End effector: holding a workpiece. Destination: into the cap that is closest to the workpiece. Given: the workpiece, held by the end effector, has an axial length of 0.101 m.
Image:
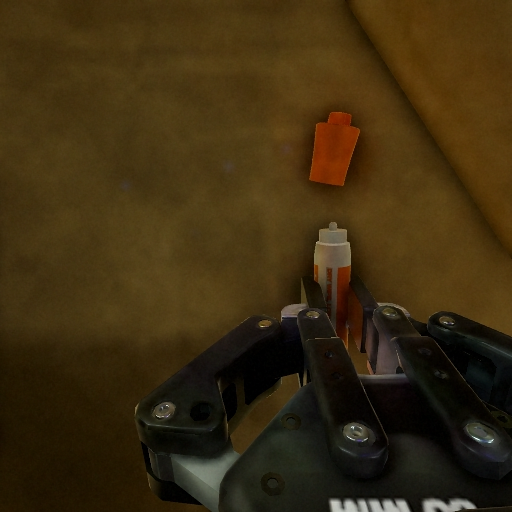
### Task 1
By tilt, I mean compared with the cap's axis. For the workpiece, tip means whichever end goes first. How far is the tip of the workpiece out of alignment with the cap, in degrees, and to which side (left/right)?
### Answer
11 degrees, left
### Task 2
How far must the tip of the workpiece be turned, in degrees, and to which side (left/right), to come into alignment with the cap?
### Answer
11 degrees, right
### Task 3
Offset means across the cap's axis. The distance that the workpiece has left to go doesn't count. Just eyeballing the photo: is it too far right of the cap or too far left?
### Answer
It's too far right.
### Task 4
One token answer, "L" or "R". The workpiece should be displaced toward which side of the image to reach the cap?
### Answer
L
